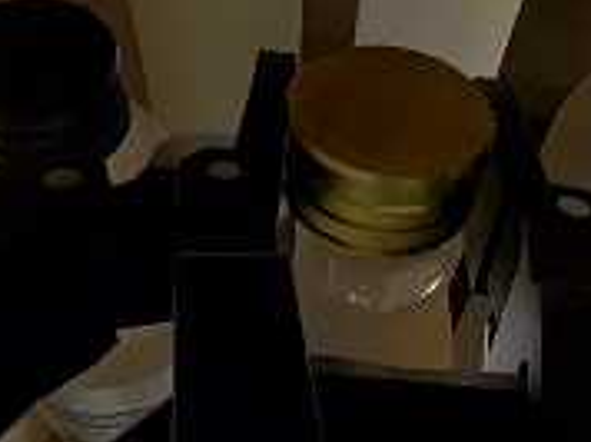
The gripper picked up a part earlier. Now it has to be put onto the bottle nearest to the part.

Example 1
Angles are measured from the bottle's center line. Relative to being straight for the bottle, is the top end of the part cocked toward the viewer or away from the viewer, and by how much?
Away from the viewer, 9°
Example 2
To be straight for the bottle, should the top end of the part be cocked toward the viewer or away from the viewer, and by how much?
Toward the viewer, 9°
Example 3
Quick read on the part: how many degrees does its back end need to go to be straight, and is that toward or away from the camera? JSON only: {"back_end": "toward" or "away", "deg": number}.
{"back_end": "toward", "deg": 9}
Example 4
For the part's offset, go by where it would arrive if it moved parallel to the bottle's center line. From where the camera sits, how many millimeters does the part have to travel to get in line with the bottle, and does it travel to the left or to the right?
2.1 mm, to the right
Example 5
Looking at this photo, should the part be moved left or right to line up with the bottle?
It should be moved right.
